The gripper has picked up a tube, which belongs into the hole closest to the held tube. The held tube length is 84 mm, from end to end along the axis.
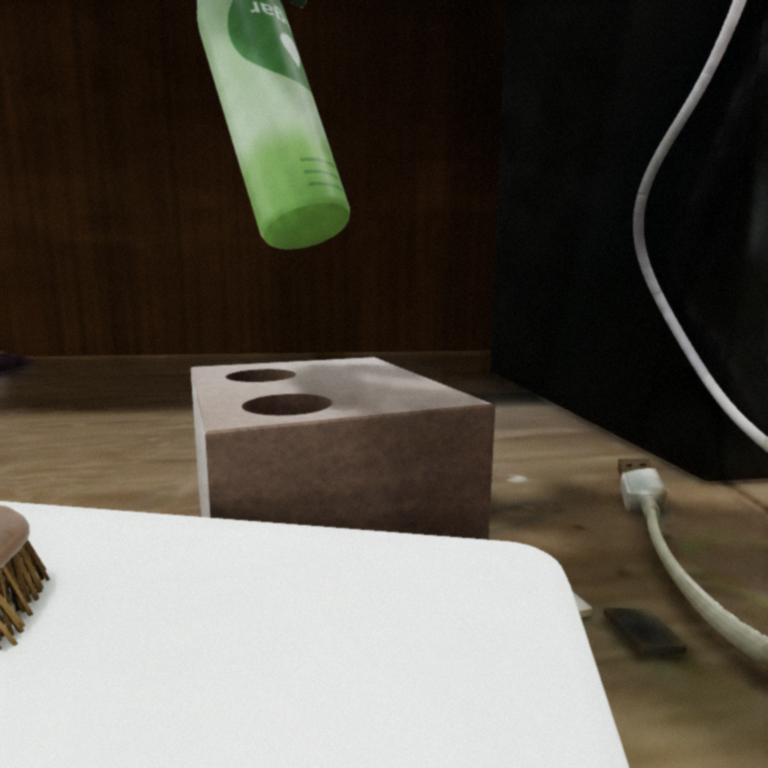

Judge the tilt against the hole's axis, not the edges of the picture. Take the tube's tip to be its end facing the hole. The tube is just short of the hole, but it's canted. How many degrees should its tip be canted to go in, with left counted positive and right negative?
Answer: +15°
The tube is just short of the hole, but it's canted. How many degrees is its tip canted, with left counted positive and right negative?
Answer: -15°
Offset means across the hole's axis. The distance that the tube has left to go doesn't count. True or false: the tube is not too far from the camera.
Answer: True
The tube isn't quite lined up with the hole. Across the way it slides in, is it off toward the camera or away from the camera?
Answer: toward
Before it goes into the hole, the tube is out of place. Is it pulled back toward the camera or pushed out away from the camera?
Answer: Pulled back
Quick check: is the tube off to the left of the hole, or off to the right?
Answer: It's off to the right.
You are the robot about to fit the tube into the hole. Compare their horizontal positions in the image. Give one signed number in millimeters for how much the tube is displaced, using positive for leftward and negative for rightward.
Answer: -5.4 mm
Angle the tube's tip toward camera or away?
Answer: away
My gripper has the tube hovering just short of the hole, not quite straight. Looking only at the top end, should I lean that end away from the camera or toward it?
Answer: Toward the camera.
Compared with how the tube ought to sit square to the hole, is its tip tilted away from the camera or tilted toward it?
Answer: Toward it
